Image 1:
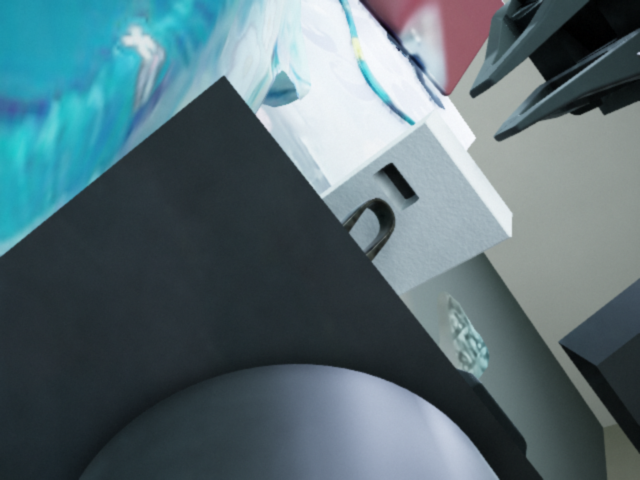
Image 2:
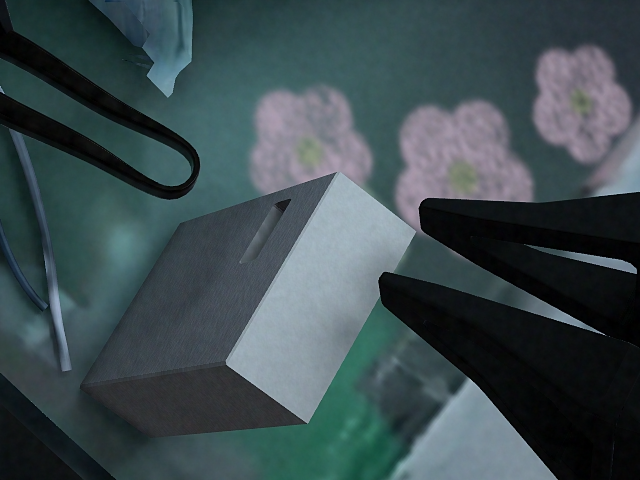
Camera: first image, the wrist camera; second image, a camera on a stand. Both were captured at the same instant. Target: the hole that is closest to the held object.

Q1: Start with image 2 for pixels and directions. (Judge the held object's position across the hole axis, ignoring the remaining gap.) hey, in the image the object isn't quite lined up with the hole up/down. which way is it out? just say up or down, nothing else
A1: down
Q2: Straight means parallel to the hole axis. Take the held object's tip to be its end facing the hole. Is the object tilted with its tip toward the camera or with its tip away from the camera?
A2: It's tilted 18° with its tip toward the camera.
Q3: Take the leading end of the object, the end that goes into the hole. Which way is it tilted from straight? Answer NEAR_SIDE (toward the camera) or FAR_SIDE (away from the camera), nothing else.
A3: NEAR_SIDE
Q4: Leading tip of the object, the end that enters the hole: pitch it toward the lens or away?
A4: Away
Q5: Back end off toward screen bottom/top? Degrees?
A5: Toward screen bottom, 8°
